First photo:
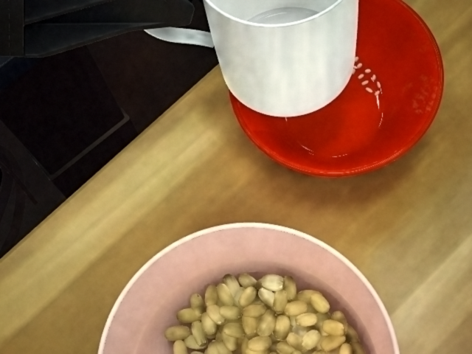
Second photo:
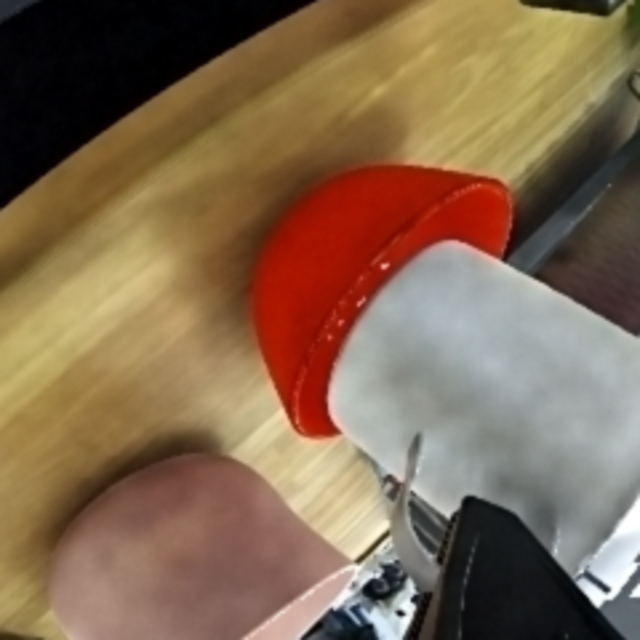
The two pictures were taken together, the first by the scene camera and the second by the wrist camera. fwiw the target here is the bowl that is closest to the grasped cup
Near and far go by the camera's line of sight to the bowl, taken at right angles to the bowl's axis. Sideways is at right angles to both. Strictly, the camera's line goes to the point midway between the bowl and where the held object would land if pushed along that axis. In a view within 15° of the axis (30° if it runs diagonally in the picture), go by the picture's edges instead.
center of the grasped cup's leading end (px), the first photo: (287, 62)
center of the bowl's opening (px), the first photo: (333, 74)
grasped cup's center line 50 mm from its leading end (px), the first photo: (281, 0)
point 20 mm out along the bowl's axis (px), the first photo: (333, 55)
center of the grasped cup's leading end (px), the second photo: (399, 334)
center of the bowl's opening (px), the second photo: (412, 320)
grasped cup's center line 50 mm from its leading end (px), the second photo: (537, 426)
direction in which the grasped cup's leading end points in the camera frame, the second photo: [-0.74, -0.47, 0.48]
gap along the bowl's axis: 7.5 mm
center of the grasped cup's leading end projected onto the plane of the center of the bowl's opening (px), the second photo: (382, 320)
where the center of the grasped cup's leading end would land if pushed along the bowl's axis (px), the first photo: (288, 69)
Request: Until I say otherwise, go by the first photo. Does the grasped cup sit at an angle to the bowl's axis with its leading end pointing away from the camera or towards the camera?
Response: towards
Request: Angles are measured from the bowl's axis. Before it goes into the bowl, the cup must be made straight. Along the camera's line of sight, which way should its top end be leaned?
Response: Toward the camera
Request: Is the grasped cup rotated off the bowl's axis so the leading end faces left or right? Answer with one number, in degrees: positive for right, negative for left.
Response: 0
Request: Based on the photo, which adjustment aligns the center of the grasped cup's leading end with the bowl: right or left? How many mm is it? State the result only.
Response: right, 23.0 mm
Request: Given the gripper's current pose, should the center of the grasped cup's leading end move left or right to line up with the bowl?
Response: right
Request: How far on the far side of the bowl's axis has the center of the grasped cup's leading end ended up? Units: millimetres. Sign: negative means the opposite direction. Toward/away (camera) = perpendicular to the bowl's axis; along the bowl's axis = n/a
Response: +4.3
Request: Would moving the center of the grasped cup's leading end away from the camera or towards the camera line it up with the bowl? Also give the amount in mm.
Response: towards, 4.3 mm
